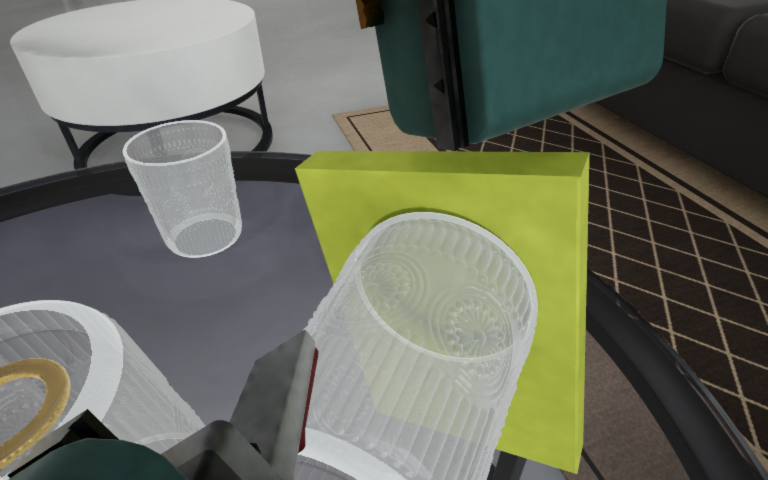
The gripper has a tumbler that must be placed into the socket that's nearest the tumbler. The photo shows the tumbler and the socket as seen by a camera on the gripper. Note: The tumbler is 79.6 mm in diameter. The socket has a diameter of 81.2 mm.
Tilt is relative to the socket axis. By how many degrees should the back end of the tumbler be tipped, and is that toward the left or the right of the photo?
3°, toward the left.
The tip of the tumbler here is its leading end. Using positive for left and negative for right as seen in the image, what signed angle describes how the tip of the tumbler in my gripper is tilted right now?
3°
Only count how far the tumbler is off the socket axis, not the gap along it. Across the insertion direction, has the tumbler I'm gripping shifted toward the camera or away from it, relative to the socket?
It has shifted toward the camera.
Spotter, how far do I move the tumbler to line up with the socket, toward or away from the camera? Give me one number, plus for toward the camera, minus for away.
-4.7 mm
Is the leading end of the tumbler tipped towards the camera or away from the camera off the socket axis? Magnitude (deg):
away, 4°
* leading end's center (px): (440, 292)
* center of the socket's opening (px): (441, 287)
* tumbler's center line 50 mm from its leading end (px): (397, 383)
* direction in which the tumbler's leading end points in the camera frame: [0.38, -0.54, 0.75]
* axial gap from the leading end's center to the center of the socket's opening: 7.0 mm
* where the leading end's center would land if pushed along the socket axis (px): (446, 281)
